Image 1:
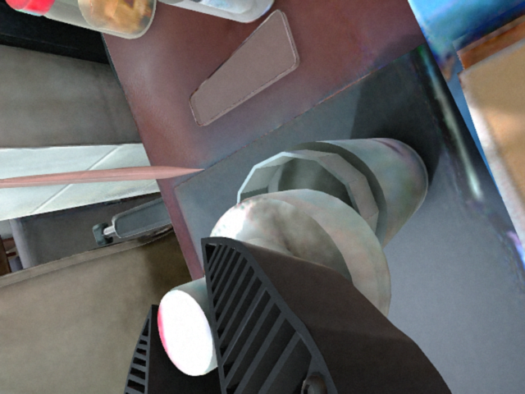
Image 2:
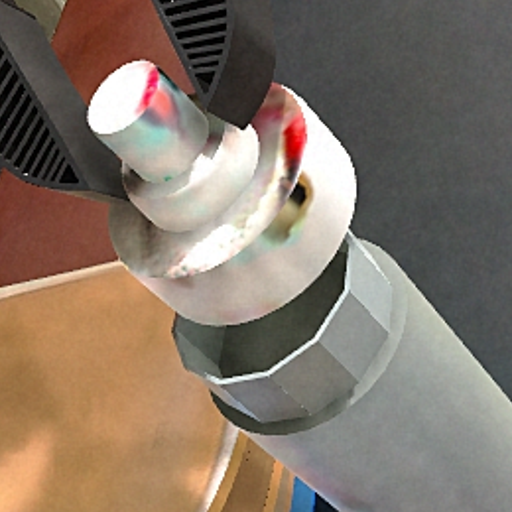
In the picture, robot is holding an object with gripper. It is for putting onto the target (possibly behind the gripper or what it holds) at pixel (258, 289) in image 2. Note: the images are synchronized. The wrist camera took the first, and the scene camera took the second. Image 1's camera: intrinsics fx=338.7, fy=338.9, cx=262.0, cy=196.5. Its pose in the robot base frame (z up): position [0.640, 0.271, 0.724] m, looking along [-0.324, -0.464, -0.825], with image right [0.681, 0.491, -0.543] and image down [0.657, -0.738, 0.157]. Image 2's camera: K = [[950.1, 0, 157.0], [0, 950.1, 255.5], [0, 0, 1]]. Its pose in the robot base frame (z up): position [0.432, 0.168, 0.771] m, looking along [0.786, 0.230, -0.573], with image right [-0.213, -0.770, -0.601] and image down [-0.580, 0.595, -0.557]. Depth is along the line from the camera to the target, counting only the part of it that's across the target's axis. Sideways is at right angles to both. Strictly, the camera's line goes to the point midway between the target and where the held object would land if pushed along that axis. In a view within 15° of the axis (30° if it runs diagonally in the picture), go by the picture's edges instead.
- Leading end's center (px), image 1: x=304, y=273
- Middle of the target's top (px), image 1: x=291, y=223
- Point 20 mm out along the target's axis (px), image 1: x=263, y=236
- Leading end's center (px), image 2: x=248, y=220
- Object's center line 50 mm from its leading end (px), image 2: x=135, y=109
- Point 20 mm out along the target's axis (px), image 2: x=214, y=245
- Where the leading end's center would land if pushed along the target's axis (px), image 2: x=262, y=234
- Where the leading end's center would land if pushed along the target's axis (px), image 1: x=312, y=267

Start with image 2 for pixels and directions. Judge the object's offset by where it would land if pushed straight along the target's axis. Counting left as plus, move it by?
10.5 mm

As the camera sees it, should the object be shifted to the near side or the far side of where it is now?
the near side

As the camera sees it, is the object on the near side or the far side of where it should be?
the far side

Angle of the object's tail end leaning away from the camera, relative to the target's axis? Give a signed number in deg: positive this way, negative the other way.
-6.7

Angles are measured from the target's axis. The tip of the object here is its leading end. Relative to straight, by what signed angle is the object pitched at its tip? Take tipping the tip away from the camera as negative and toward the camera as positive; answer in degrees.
-6.7°
